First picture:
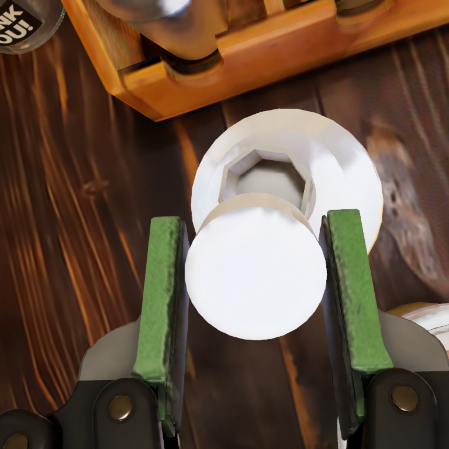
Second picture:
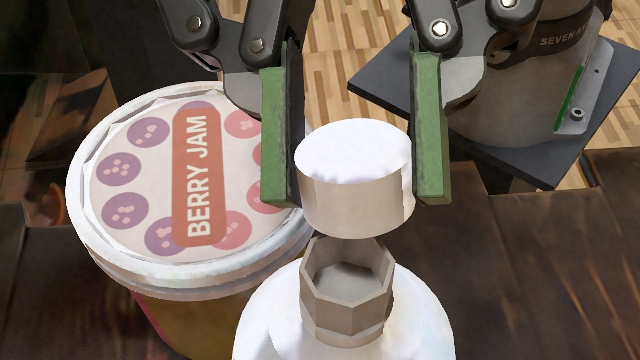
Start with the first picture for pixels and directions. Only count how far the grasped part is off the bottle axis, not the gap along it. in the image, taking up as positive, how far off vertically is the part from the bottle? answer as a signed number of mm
-17.3 mm

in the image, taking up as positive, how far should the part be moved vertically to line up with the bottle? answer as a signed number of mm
+17.3 mm

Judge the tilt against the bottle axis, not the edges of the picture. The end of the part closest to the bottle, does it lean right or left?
It leans left.

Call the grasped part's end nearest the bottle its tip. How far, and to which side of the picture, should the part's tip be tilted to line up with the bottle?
8° to the right

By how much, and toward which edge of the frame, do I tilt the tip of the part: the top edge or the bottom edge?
15° toward the bottom edge

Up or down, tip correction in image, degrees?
Down 15°

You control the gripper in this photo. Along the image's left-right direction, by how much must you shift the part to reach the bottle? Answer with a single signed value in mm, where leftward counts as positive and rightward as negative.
-1.3 mm

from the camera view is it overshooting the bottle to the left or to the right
to the left

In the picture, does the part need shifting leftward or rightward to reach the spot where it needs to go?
It needs shifting rightward.
